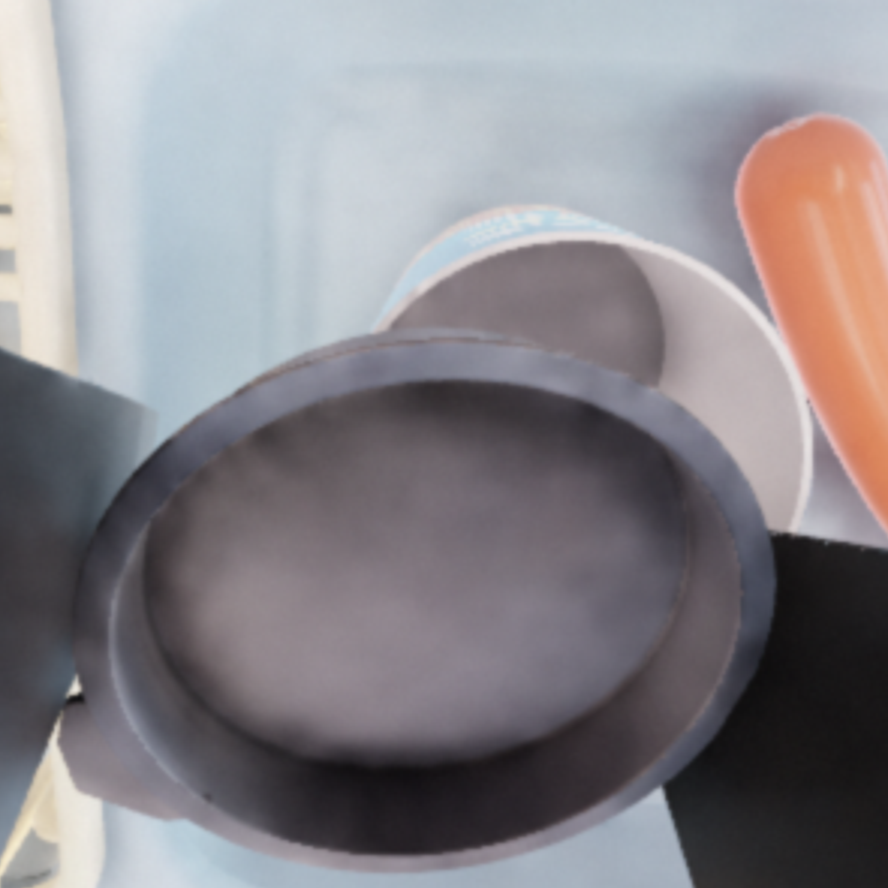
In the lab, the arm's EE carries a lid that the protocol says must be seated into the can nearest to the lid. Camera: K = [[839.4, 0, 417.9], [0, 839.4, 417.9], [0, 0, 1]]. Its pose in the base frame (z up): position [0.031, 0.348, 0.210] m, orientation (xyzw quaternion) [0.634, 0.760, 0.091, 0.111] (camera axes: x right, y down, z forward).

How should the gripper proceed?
Tilt the lid's back end 6° left and 14° to the near side, pivoting on its leading end. Shift the lid 17.9 mm right and 2.5 mm to the near side. Then push it straight in.
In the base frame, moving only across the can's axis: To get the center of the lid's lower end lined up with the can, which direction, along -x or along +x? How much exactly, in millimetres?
-x, 7.5 mm
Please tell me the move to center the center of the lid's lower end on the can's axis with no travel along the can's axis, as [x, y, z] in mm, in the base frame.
[-7.5, 16.4, 0.0]
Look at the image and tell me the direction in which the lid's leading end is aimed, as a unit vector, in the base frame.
[-0.20, -0.17, -0.96]
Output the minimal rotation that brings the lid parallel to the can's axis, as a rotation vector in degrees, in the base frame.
[10, -12, 0]
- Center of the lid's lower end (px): (422, 580)
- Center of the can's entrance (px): (565, 475)
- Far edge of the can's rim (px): (581, 679)
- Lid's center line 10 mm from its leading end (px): (431, 647)
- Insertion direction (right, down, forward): [0.05, -0.28, 0.96]
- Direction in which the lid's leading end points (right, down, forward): [-0.08, -0.49, 0.87]
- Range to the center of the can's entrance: 11.0 cm
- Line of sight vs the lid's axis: 40°
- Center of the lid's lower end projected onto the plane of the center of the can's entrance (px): (430, 506)
